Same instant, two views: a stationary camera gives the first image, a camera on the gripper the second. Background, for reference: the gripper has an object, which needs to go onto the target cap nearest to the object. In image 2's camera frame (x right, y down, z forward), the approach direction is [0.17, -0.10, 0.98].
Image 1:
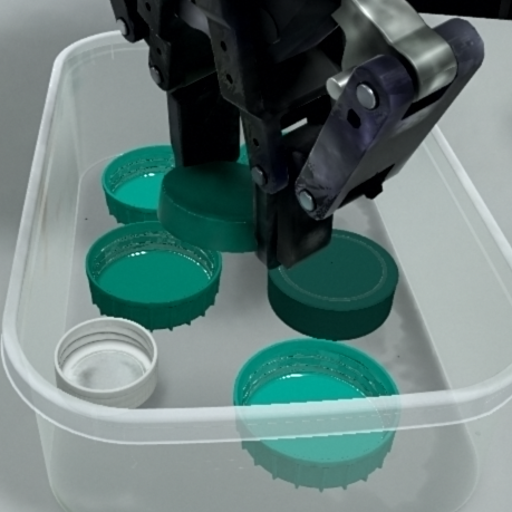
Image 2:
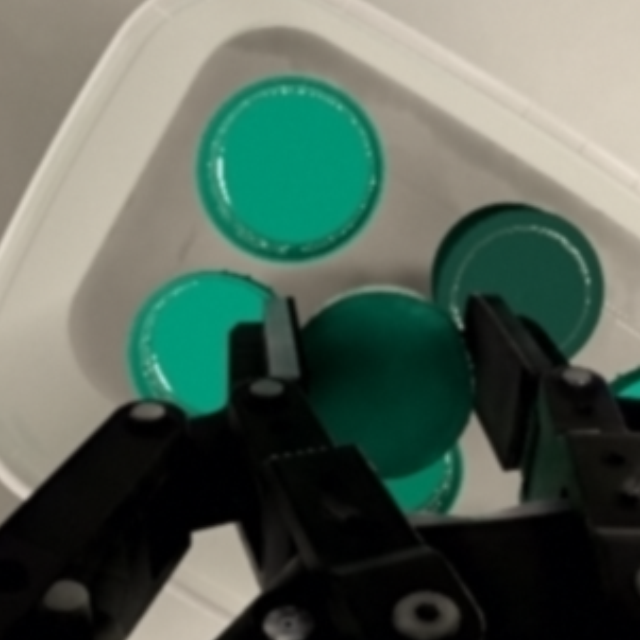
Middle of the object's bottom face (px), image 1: [223, 218]
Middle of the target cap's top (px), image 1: [153, 258]
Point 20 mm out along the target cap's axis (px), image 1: [152, 203]
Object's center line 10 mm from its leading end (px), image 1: [227, 189]
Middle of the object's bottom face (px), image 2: [379, 379]
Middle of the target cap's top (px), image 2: [376, 476]
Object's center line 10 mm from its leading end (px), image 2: [379, 388]
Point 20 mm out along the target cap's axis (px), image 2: [376, 517]
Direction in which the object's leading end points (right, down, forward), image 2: [0.20, 0.04, 0.98]
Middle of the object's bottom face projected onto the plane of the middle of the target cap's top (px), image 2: [379, 373]
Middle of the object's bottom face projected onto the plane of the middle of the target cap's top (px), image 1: [222, 229]
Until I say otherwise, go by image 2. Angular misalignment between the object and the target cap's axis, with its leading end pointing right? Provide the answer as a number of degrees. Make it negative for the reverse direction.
+1
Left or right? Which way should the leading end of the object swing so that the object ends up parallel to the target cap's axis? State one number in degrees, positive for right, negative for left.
-1
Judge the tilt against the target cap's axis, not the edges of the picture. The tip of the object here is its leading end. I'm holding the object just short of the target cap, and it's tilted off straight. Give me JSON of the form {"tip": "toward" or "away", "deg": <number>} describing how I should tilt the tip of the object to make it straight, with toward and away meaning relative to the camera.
{"tip": "toward", "deg": 8}
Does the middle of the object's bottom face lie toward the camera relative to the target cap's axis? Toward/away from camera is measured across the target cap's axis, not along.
Yes
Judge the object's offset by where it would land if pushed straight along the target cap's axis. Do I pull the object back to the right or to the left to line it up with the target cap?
left
